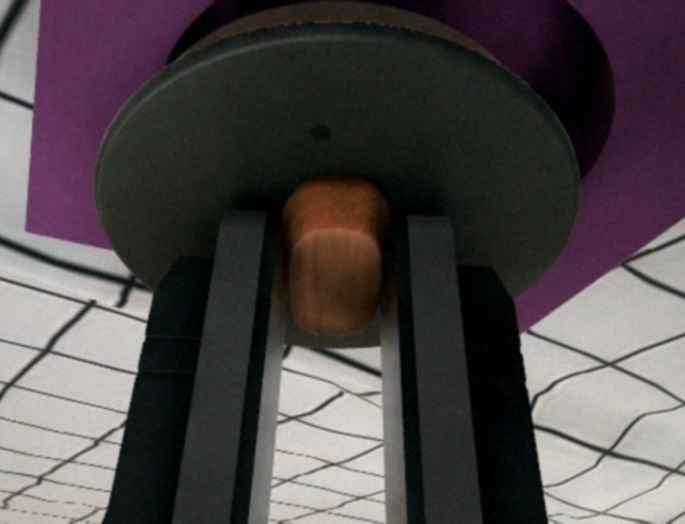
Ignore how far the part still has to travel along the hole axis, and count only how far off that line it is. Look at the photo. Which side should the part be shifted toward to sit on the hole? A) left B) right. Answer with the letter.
B
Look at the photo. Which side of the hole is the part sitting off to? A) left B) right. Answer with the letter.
A
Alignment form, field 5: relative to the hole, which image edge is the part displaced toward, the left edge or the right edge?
Left edge
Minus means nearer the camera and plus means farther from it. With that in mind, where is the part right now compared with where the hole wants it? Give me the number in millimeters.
+0.9 mm
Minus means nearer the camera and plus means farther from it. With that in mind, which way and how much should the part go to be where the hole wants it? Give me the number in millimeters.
-0.9 mm
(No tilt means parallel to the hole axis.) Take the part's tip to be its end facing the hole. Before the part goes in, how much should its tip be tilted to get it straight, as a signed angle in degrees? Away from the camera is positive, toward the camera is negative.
-4°
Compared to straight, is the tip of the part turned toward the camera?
No
